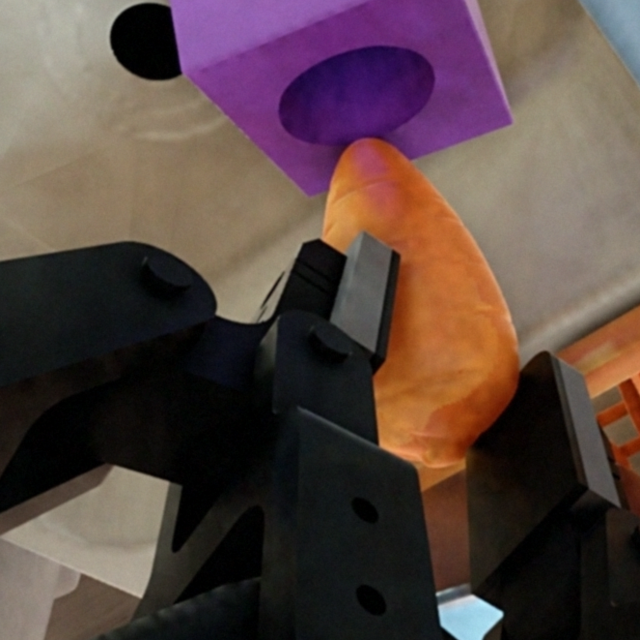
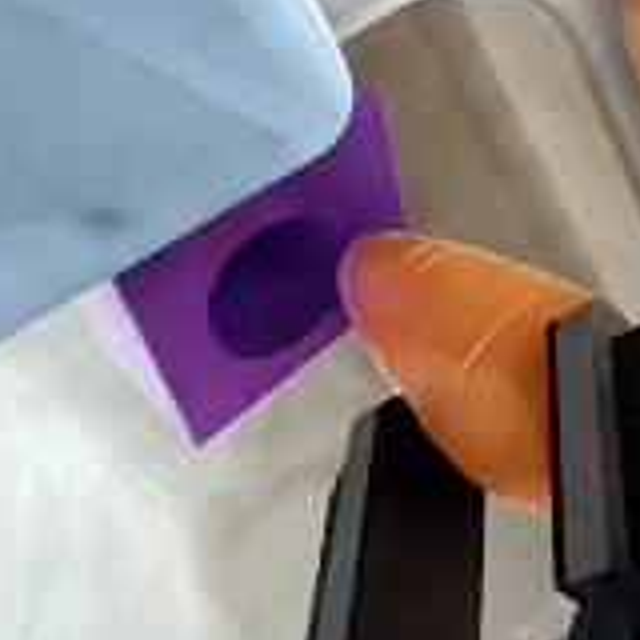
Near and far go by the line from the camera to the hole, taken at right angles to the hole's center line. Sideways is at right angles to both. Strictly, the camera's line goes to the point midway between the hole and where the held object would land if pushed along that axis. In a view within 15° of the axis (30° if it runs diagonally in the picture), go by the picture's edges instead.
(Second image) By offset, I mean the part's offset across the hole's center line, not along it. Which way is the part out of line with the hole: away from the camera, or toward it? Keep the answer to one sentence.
It is out of line away from the camera.
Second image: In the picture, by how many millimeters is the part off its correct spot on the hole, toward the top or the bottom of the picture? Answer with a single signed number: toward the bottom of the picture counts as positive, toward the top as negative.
-11.1 mm
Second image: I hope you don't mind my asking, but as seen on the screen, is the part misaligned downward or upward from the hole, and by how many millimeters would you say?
Upward, 11.1 mm
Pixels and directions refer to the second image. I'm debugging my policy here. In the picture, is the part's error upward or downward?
Upward
